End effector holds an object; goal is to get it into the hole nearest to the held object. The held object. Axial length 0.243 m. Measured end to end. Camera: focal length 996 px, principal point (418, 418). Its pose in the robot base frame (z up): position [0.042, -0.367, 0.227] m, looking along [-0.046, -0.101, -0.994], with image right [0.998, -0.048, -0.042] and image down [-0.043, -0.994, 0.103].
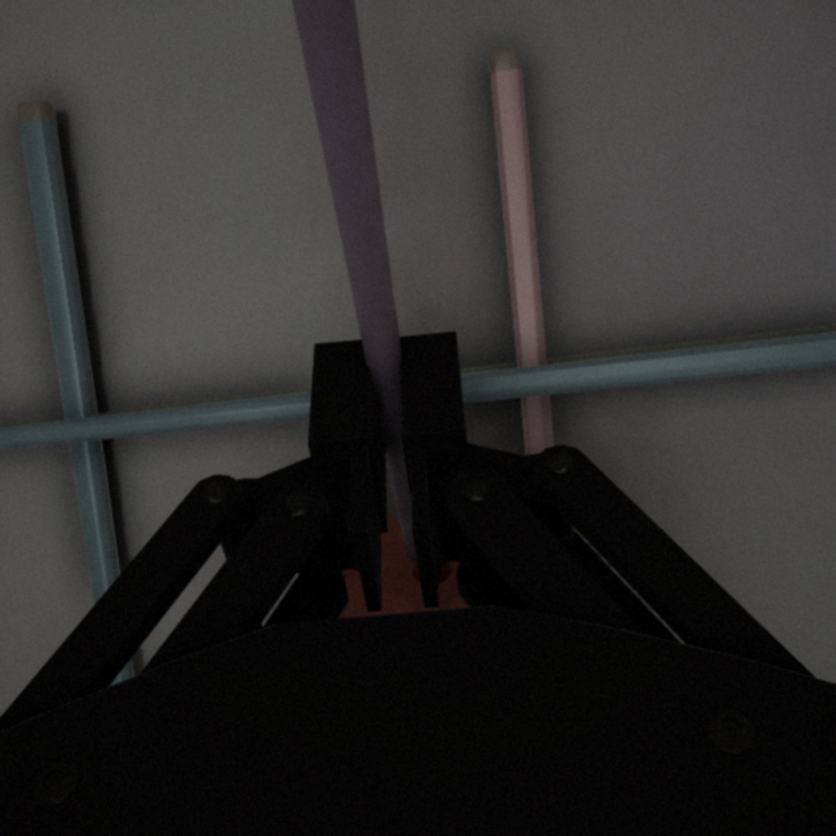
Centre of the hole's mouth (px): (431, 570)
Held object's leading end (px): (417, 557)
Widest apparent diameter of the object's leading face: 21 px
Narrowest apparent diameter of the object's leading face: 18 px
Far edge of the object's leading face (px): (416, 548)
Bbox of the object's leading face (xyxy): [407, 548, 427, 566]
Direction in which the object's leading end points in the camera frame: [0.09, 0.64, 0.76]
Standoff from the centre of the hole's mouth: 1.5 mm
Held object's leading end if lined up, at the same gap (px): (431, 564)
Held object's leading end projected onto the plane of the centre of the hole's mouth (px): (418, 563)
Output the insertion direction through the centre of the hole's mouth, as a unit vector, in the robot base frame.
[0.05, -0.85, -0.53]
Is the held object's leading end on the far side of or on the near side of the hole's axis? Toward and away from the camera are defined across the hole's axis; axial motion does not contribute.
Far side
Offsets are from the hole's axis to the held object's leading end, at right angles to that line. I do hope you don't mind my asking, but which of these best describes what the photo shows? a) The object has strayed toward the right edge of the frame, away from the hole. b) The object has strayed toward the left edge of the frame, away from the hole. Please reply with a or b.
b
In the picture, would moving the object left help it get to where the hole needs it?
No
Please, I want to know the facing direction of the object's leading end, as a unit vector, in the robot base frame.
[0.03, -0.72, -0.70]
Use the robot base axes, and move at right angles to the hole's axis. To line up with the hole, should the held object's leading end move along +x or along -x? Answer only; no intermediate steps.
+x
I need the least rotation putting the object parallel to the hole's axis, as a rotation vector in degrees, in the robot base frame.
[-12, -1, 1]
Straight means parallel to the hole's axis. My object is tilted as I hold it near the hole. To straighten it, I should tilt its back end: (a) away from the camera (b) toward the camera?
a
